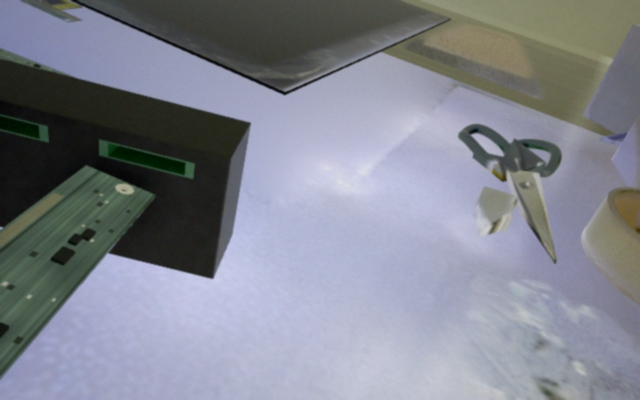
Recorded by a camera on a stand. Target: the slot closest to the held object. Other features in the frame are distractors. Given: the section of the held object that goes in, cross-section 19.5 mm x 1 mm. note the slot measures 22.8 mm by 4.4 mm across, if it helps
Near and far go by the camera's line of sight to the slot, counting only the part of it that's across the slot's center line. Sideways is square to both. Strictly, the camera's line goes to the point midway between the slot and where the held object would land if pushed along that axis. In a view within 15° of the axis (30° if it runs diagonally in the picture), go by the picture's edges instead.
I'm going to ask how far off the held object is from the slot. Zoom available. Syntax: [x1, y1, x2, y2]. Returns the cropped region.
[0, 50, 350, 400]
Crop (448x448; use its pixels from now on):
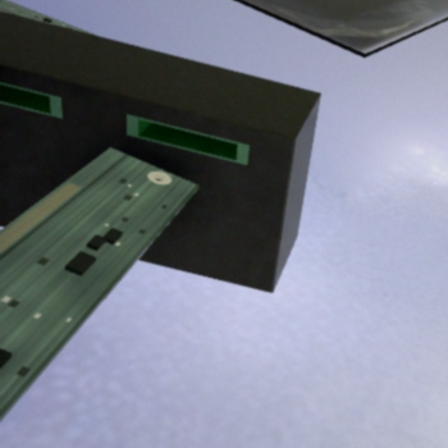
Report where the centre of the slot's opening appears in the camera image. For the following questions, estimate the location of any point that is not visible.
(187, 140)
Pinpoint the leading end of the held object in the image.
(154, 168)
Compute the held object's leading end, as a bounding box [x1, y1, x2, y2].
[109, 147, 199, 189]
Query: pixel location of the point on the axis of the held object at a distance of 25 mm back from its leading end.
(95, 224)
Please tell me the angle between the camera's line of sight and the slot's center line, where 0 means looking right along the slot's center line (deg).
37°
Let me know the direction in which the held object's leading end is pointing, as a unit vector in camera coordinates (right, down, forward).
[0.06, -0.42, 0.90]
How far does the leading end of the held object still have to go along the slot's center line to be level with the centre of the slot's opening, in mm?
13.2 mm
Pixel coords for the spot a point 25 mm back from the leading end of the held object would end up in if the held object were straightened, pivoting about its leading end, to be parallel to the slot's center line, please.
(92, 238)
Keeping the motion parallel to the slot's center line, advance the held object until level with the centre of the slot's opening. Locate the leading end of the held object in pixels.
(180, 139)
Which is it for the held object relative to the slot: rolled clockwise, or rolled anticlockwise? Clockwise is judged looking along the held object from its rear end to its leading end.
clockwise
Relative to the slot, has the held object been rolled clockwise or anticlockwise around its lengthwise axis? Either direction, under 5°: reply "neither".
clockwise
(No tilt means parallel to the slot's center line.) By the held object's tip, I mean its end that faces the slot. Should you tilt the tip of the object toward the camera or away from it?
toward
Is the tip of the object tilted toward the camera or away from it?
away
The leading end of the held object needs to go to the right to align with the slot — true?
yes
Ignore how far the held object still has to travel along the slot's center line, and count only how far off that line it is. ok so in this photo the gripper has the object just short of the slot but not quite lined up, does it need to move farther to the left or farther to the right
farther to the right
